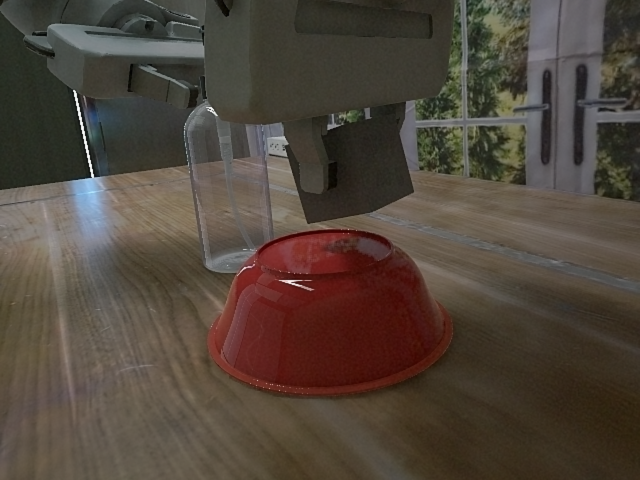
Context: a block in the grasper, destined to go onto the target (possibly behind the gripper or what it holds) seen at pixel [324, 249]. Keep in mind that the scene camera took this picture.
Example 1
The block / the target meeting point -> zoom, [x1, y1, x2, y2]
[220, 60, 560, 400]
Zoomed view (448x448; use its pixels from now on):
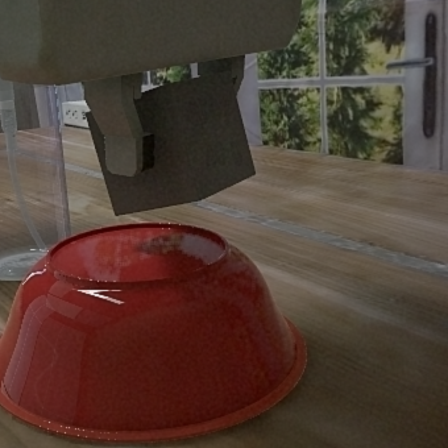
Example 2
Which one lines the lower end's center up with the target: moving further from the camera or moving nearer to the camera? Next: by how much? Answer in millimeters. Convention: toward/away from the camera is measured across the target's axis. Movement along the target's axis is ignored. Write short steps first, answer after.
Lower end at (186, 195), target at (137, 249)
Gap along the axis ≈ 23.0 mm
Pushed straight on, it lands at (187, 238)
Its miss has a component of 8.3 px further from the camera
Scale that way ≈ 0.61 px/mm
Offset = 8.3 / 0.61 = 13.6 mm
Answer: 13.6 mm nearer
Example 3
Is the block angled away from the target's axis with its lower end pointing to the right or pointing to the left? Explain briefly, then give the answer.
Lower end at (186, 195)
50 mm back along its center line: (159, 98)
If it were straight, that would be at (181, 94)
The difference has a component of 22.4 px to the left
At about 2.06 px/mm, that's 22.4 / 2.06 = 10.9 mm
Its rear end leans asin(10.9 / 50) = 13° that way, so its lower end points to the right
Answer: Right
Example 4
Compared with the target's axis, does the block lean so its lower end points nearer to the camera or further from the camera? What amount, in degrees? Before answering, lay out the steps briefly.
If it were straight, the block would be seen about 76° from end-on
It's seen about 84° from end-on
Its rear end leans 84 - 76 = 8° further from the camera, so its lower end points nearer to the camera
Answer: 8° nearer
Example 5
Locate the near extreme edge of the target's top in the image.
(135, 274)
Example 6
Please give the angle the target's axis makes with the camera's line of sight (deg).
72
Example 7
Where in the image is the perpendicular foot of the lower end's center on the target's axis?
(134, 205)
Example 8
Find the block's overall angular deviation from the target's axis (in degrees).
15
